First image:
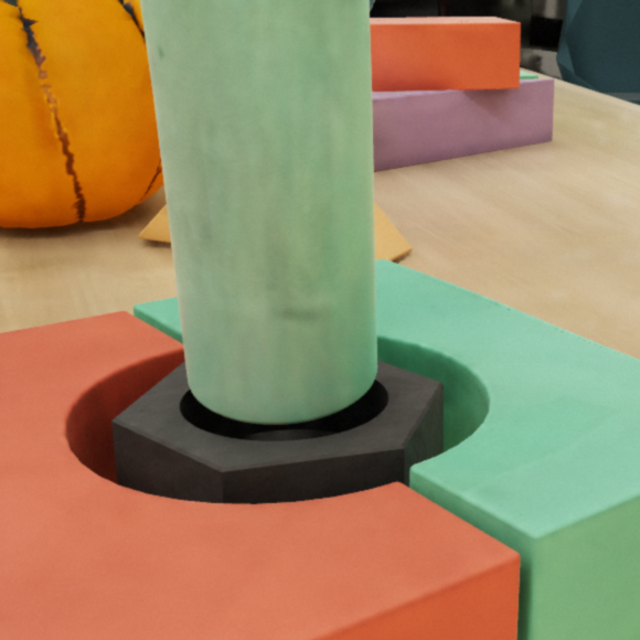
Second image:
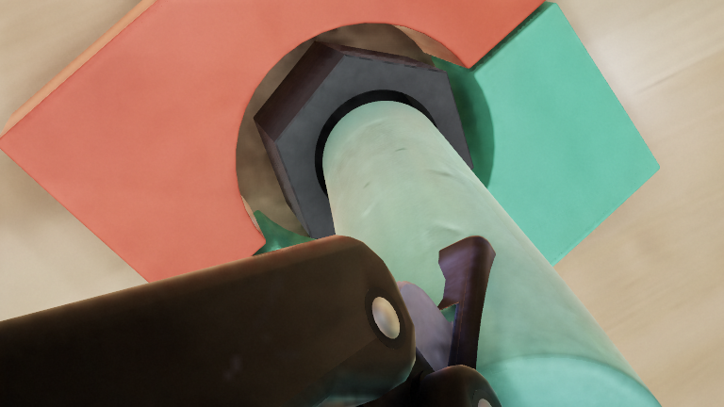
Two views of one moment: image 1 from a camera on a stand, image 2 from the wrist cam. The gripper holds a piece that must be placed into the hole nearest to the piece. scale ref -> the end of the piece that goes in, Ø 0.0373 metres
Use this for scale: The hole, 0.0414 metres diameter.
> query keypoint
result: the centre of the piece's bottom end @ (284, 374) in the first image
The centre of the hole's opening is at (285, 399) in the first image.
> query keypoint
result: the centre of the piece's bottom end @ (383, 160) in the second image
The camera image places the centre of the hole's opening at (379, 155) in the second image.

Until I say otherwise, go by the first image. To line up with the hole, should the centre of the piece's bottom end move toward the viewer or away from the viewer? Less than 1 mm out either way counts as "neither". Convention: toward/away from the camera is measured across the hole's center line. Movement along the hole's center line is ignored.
neither

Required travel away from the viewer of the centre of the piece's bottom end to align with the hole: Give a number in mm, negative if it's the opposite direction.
0.6

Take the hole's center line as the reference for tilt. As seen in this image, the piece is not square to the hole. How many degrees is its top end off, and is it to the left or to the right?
2 degrees, to the left

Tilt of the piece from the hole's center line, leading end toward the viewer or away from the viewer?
away

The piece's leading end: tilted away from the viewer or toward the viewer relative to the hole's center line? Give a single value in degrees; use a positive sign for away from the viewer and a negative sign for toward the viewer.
12
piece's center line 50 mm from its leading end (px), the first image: (266, 141)
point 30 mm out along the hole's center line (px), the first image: (280, 256)
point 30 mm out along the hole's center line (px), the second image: (413, 182)
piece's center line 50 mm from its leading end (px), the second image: (407, 213)
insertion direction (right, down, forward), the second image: [-0.30, -0.30, 0.91]
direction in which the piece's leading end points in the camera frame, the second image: [-0.10, -0.31, 0.94]
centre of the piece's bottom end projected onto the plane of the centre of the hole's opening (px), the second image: (377, 155)
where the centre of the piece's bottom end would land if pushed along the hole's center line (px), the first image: (285, 400)

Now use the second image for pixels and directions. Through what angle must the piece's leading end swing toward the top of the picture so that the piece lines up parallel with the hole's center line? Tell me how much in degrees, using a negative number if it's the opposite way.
0

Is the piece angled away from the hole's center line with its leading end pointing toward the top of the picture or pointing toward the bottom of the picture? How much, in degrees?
0 degrees
